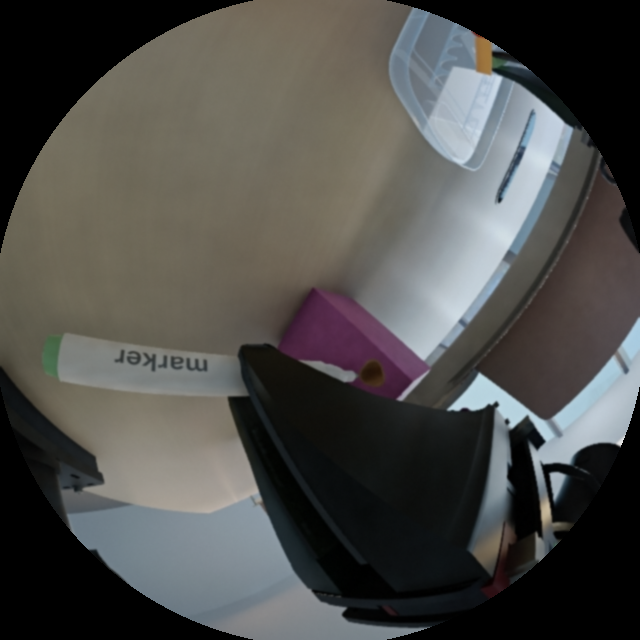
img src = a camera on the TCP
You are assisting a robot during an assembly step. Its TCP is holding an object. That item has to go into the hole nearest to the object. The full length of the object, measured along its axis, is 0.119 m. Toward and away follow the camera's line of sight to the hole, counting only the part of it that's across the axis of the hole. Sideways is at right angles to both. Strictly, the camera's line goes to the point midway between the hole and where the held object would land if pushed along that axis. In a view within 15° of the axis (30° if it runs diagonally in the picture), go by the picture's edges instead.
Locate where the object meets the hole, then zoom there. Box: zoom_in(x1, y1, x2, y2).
zoom_in(320, 320, 420, 420)
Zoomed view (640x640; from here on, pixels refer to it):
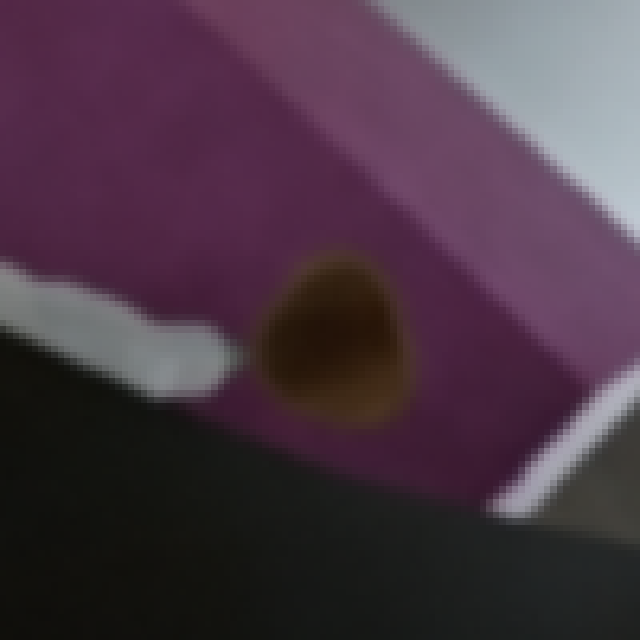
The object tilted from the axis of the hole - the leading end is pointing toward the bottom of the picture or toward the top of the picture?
down
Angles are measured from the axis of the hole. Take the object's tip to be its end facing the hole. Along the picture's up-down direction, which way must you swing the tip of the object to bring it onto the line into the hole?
Upward
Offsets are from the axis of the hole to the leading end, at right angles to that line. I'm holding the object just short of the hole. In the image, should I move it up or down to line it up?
down
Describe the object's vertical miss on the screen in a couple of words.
Too far up
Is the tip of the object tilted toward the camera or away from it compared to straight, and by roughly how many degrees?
Toward the camera, 7°
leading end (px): (242, 356)
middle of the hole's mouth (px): (334, 344)
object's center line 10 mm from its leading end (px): (155, 361)
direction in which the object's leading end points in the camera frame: [0.73, 0.15, 0.66]
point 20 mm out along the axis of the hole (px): (216, 382)
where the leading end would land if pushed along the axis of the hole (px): (324, 332)
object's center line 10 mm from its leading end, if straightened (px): (172, 376)
